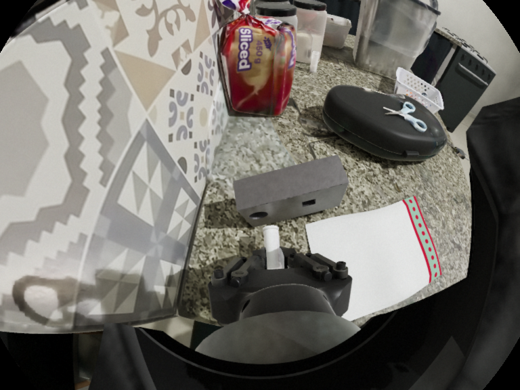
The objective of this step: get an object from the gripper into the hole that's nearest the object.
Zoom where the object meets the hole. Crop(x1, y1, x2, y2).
crop(220, 190, 320, 290)
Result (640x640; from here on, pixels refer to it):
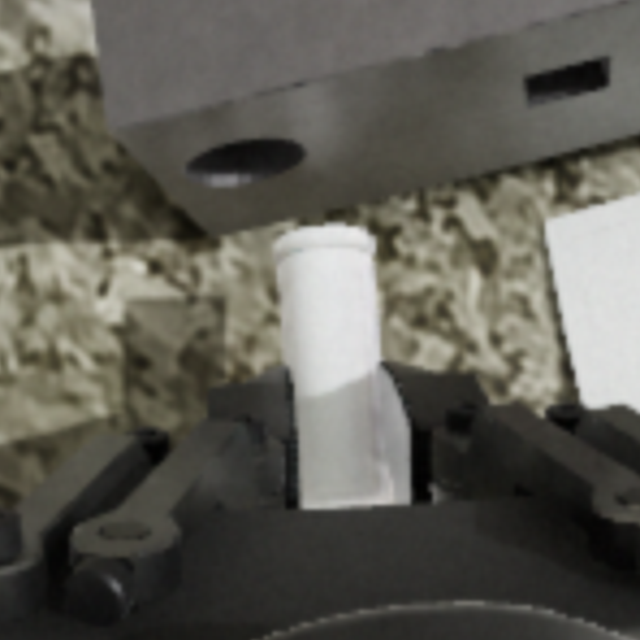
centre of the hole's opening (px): (244, 163)
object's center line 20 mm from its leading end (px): (331, 346)
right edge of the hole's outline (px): (306, 151)
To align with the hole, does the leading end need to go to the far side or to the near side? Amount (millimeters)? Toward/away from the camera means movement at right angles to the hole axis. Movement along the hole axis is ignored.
Hard to tell from this view: somewhere between 11.0 mm to the near side and 1.0 mm to the near side. A closer look or another angle would help.
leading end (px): (323, 239)
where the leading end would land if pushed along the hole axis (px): (306, 157)
